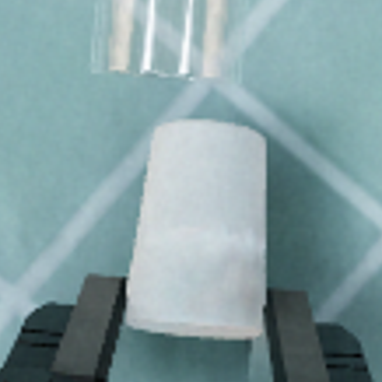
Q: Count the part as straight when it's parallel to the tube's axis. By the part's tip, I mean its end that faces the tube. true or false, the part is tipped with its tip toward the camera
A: false
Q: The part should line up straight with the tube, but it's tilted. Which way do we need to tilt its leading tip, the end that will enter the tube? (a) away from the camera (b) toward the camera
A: b
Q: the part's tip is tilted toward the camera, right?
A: no
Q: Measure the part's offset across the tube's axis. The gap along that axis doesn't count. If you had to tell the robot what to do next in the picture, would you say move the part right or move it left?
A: I'd say move it left.
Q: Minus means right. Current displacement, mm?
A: -6.8 mm
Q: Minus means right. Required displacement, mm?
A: 6.8 mm
